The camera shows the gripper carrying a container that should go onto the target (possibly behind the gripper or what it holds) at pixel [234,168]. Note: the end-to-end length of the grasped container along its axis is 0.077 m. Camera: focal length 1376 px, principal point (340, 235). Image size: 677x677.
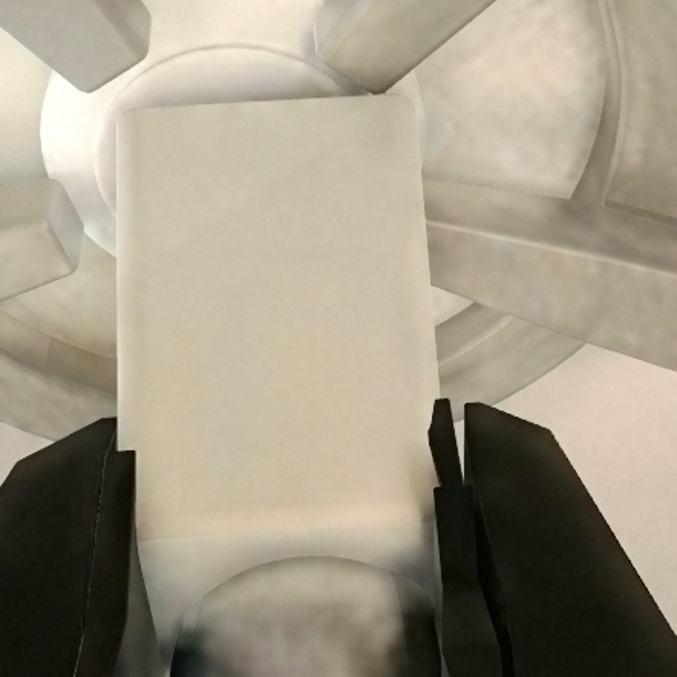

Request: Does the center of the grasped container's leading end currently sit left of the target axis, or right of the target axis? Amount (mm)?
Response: 4.8 mm right

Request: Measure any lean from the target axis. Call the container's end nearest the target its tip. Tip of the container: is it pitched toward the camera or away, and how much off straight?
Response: Toward, 4°

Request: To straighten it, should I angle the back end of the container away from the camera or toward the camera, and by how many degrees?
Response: Toward the camera, 4 degrees

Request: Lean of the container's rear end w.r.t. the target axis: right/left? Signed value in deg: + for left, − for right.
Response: -1

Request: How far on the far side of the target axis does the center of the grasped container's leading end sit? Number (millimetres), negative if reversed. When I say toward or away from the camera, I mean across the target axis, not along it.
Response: -0.3

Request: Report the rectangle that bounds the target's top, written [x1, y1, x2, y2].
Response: [95, 48, 374, 272]

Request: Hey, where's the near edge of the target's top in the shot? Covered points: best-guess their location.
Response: (232, 47)

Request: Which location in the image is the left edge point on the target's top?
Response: (92, 169)

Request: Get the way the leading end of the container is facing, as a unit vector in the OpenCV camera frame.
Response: [-0.07, -0.69, 0.72]

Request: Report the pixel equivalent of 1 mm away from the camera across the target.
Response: 6.2

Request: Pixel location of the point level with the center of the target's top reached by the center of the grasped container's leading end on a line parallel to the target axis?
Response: (272, 166)

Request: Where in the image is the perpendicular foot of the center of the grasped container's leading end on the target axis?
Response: (234, 211)
